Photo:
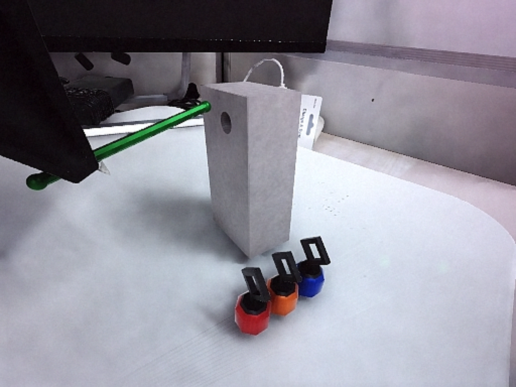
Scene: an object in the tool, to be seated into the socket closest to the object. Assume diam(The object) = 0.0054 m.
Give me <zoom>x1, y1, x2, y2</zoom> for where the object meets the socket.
<zoom>120, 50, 250, 180</zoom>
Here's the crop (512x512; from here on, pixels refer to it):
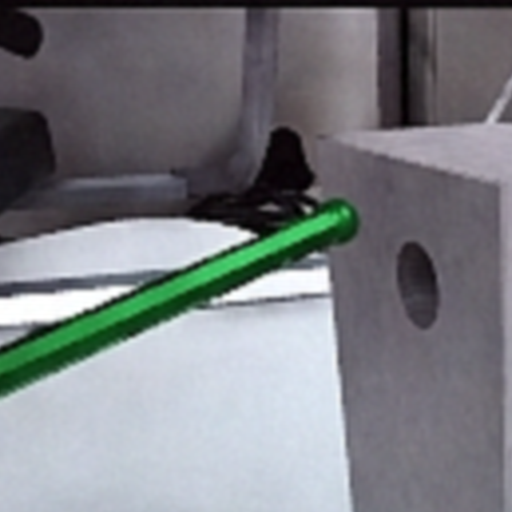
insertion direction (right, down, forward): [0.82, -0.28, 0.50]
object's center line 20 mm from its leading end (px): (224, 272)
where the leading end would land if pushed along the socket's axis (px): (398, 209)
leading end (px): (353, 214)
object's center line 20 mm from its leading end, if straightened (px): (193, 232)
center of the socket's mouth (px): (417, 285)
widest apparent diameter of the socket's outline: 89 px
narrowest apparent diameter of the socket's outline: 39 px
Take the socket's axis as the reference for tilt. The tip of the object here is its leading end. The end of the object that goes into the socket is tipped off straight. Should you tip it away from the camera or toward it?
toward
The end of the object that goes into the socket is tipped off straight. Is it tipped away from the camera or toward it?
away
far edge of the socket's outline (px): (398, 286)
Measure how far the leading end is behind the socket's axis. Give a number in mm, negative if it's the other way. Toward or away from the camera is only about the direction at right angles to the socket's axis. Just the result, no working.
1.9
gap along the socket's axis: 6.2 mm
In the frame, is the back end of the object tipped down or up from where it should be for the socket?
down
